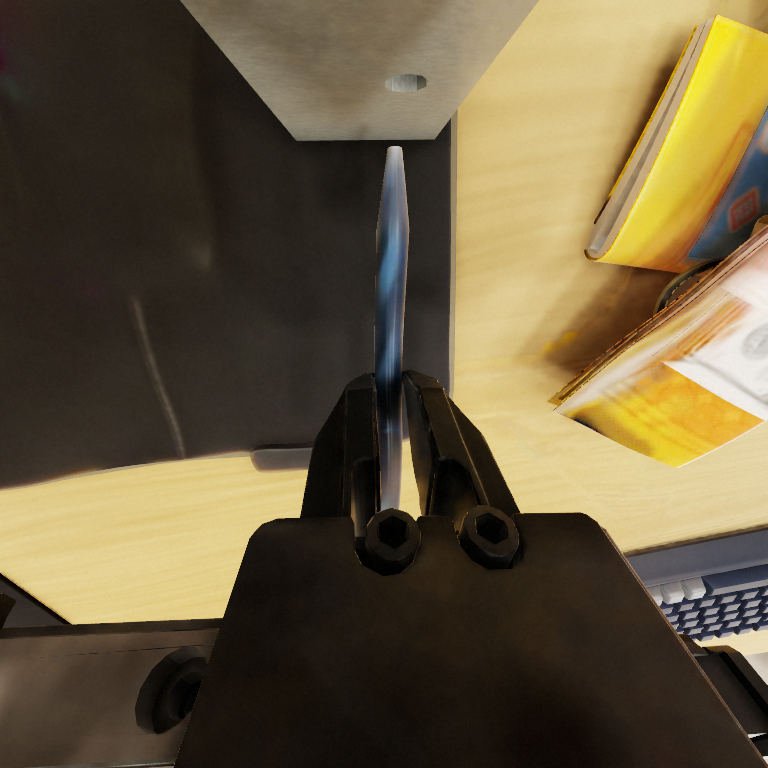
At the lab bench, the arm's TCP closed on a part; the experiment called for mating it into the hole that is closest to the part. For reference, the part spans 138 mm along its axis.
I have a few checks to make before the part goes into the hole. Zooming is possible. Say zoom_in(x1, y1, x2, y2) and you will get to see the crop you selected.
zoom_in(260, 40, 560, 340)
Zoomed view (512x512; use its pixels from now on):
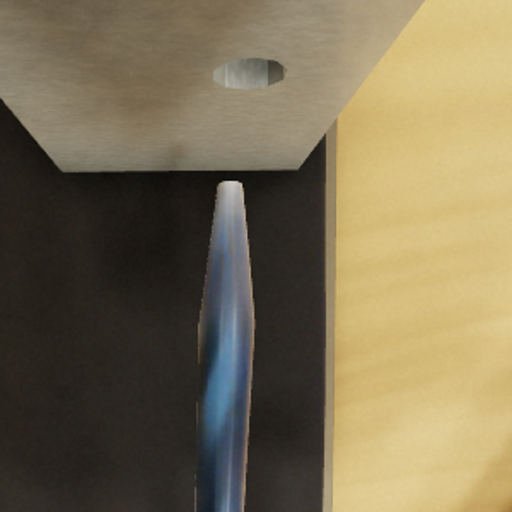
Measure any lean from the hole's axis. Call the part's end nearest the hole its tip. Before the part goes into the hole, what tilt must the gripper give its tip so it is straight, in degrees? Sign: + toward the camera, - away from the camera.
+6°
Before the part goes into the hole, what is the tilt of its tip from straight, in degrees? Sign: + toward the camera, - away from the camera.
-6°
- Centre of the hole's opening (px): (249, 74)
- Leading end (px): (229, 185)
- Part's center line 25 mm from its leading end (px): (227, 358)
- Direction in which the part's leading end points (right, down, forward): [0.00, -0.92, -0.38]
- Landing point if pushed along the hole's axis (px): (229, 75)
